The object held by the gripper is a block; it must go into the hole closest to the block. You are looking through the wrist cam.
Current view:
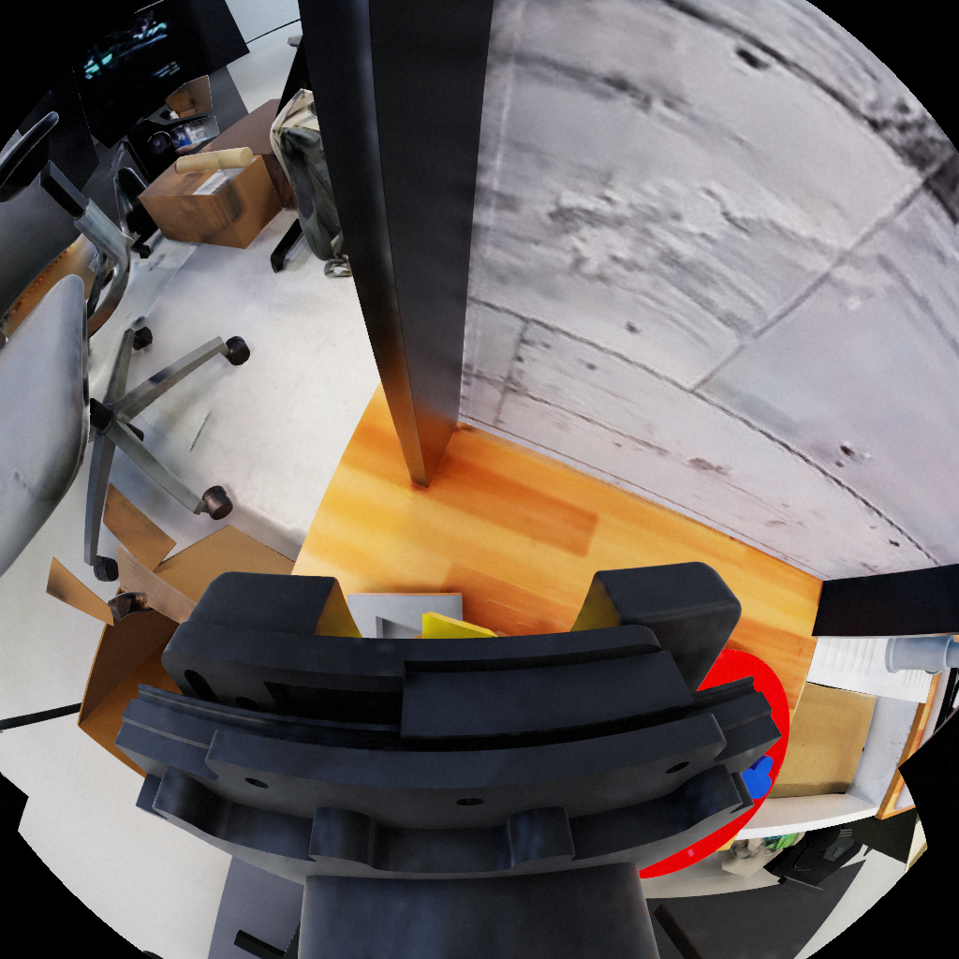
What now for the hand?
Tilt the block's tail end 5° down in the image, pivoting on its leading end. Shift the block 28 mm left and 8 mm down in the image. Then guide it straight in.
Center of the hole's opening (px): [406, 664]
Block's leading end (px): [461, 662]
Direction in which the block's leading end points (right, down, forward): [-0.05, 0.30, 0.95]
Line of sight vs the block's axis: 9°

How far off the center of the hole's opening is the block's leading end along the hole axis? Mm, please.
Can't tell exactly when looking along the axis: about 22 to 45 mm. A side view would help.
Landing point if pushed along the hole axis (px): [460, 650]
